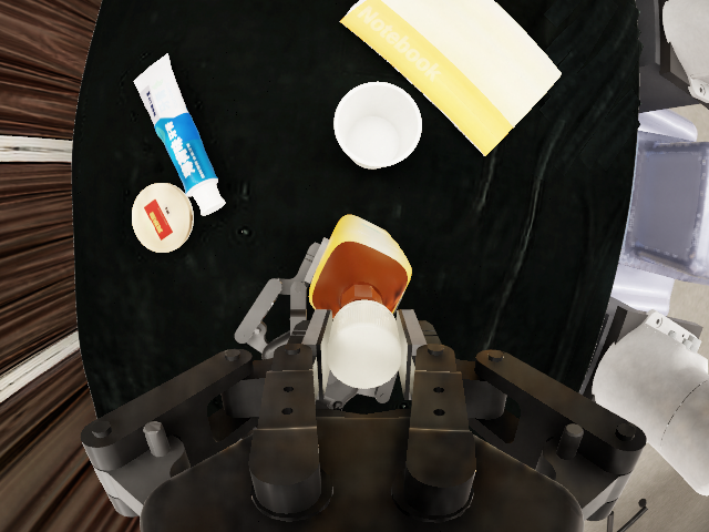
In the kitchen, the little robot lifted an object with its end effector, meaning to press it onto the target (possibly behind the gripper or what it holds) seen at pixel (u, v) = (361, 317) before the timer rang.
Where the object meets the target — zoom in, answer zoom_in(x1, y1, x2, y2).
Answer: zoom_in(290, 240, 430, 380)
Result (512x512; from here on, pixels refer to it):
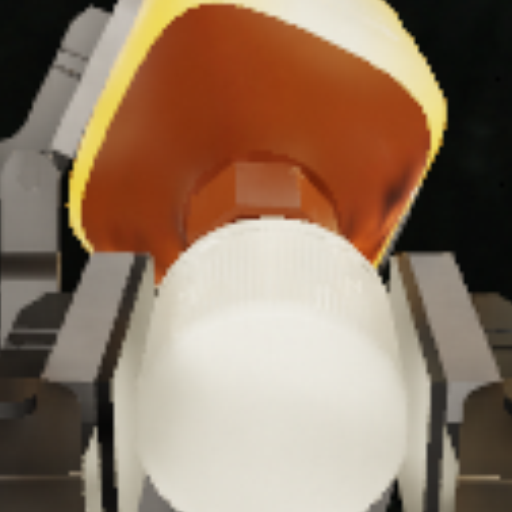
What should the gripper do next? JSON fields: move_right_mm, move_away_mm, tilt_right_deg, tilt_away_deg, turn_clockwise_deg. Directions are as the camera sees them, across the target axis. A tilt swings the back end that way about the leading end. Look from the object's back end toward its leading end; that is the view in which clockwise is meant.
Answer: {"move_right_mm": -0.8, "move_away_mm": 3.1, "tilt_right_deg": 1, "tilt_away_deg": -1, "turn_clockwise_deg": 0}
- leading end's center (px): (271, 331)
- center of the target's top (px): (262, 281)
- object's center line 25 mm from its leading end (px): (272, 430)
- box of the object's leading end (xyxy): [151, 218, 392, 436]
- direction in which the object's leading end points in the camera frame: [0.02, -0.24, 0.97]
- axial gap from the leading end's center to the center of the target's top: 25.3 mm
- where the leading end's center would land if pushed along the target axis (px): (267, 259)
